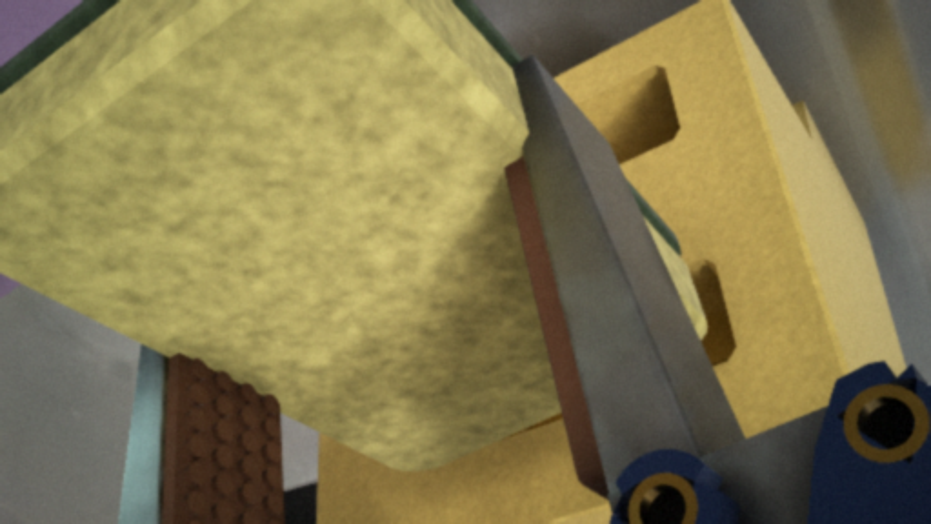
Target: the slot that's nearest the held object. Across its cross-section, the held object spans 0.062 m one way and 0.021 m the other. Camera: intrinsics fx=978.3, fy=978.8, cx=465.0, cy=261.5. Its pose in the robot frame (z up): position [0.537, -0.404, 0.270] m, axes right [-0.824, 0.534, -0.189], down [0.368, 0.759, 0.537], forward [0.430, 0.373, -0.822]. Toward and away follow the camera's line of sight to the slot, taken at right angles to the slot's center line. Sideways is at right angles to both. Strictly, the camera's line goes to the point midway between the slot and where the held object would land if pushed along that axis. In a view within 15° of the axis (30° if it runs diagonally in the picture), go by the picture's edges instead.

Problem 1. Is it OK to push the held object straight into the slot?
Not yet. Roll the held object 5° clockwise, as seen from its tail end. Shift the held object 4 mm toward the top of the picture and 9 mm to the far side. Then slide it straight in.

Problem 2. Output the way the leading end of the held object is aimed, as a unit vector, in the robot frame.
[0.01, 0.90, -0.43]

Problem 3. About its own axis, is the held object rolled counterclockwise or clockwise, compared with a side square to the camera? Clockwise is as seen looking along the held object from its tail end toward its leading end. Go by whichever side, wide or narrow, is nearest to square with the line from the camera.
clockwise

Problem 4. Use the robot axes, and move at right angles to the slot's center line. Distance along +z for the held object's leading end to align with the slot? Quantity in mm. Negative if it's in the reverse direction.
-9

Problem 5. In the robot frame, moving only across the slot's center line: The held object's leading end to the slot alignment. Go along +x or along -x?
+x

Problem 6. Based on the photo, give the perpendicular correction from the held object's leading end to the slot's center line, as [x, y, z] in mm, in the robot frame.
[2.3, -4.1, -8.7]

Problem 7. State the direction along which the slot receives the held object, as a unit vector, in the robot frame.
[0.00, 0.91, -0.42]

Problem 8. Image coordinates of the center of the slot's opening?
(572, 361)

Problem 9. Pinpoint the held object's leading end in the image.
(545, 368)

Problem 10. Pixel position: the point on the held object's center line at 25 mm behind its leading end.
(465, 309)

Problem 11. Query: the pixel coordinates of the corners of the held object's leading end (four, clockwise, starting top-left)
(410, 383), (674, 253), (708, 350), (422, 478)

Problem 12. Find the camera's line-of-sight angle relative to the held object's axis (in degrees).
38

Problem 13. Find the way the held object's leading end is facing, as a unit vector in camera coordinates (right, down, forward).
[0.56, 0.45, 0.70]

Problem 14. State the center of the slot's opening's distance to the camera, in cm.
19.2 cm

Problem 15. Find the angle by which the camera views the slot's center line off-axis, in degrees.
38

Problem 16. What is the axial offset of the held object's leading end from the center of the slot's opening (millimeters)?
16

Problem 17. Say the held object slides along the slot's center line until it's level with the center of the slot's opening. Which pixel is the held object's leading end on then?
(589, 402)
